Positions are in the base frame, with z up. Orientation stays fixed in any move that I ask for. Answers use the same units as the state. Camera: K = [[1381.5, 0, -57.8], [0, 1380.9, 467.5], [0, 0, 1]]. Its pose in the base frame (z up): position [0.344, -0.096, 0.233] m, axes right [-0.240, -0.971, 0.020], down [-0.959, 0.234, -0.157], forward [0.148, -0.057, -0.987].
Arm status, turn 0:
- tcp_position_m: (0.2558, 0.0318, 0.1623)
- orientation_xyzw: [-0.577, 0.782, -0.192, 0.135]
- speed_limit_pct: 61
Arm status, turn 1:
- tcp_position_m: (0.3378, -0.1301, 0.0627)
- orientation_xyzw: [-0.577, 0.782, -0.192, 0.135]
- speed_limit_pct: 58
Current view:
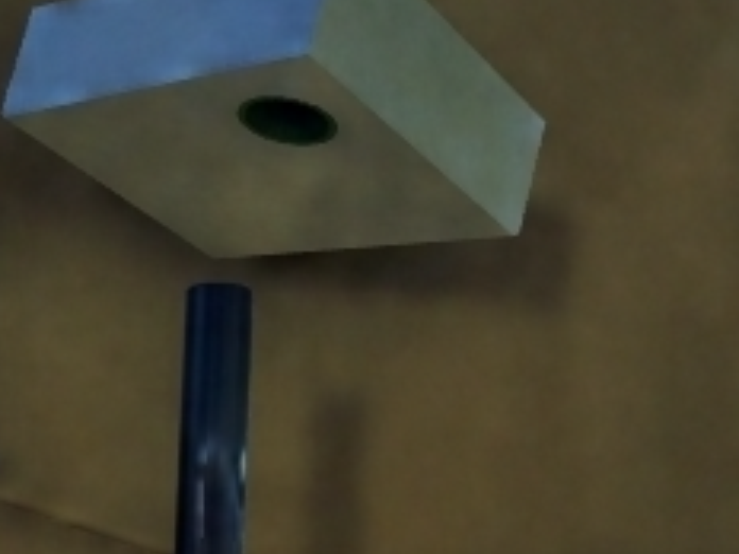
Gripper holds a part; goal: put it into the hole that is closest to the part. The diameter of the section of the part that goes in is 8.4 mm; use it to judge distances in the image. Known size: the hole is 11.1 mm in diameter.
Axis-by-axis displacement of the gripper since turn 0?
(0.0820, -0.1619, -0.0996)
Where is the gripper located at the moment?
(0.3378, -0.1301, 0.0627)
